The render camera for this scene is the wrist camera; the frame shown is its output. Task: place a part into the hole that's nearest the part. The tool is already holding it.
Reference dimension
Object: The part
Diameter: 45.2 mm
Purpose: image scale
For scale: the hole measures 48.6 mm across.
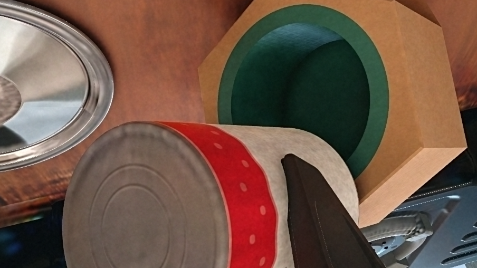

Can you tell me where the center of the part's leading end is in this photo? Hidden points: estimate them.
[288, 205]

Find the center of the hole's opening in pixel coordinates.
[294, 102]

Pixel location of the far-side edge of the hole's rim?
[230, 107]

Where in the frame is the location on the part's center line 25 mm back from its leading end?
[238, 214]

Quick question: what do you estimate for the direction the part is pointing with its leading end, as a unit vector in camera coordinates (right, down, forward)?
[0.55, 0.04, 0.83]

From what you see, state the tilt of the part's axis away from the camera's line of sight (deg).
31

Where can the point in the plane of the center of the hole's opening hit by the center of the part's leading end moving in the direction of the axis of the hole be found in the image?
[299, 203]

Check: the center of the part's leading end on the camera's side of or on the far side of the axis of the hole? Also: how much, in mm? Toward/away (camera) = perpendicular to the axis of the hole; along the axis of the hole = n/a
0.6 mm to the camera's side

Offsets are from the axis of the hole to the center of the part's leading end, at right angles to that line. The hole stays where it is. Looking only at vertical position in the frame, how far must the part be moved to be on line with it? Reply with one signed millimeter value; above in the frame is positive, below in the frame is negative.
+30.5 mm

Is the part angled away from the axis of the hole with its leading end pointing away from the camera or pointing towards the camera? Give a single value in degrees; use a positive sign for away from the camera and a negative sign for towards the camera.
1

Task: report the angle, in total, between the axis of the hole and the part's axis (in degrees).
1
